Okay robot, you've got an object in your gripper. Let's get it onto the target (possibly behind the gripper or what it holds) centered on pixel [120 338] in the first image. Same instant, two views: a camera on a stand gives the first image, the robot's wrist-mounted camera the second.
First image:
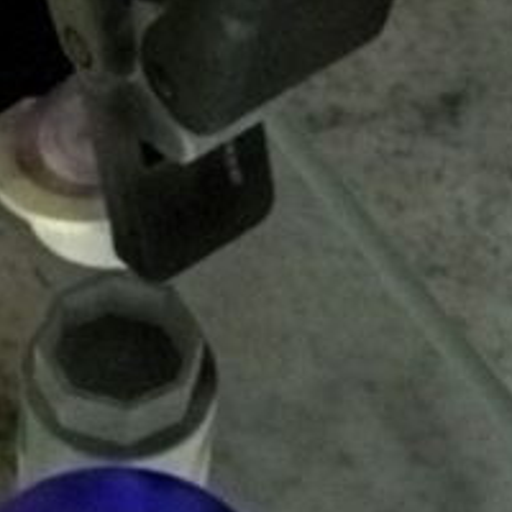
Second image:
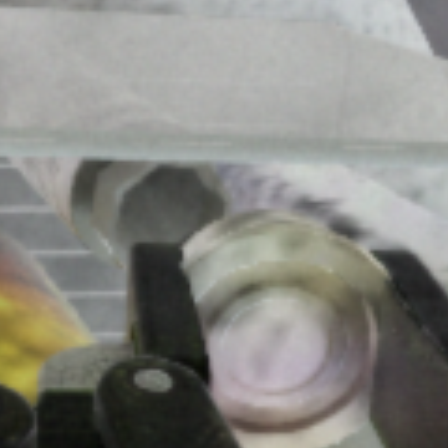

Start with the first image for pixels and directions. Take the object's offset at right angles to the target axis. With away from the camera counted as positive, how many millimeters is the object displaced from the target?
1 mm

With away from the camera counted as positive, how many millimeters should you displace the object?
-1 mm

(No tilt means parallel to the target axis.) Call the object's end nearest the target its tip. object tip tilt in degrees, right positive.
16

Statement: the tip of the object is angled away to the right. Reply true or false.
true

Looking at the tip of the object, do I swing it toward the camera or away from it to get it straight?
Away
